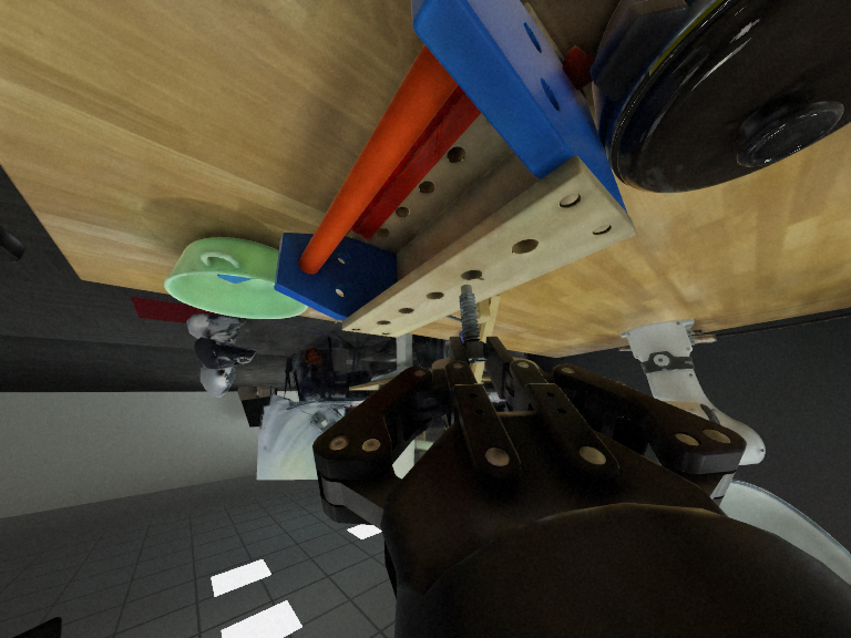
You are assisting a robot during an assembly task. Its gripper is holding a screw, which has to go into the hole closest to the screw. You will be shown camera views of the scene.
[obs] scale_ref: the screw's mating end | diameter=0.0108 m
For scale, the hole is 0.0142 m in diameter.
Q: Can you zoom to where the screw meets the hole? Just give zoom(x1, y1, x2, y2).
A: zoom(400, 250, 520, 370)
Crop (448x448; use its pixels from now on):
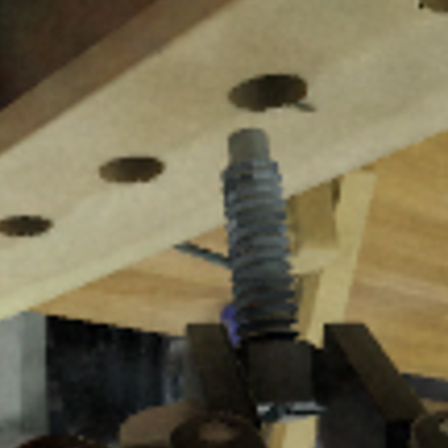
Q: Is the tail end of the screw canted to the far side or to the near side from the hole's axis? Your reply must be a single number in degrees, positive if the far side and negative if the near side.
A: -1
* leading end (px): (247, 135)
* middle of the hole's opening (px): (268, 94)
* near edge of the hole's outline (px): (266, 75)
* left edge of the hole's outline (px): (228, 99)
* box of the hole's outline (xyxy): [228, 74, 308, 112]
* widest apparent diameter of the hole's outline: 80 px
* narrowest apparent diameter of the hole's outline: 36 px
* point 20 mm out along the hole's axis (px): (280, 195)
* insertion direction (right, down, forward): [-0.06, -0.95, 0.32]
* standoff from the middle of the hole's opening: 6.6 mm
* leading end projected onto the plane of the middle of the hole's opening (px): (243, 102)
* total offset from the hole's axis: 5.1 mm
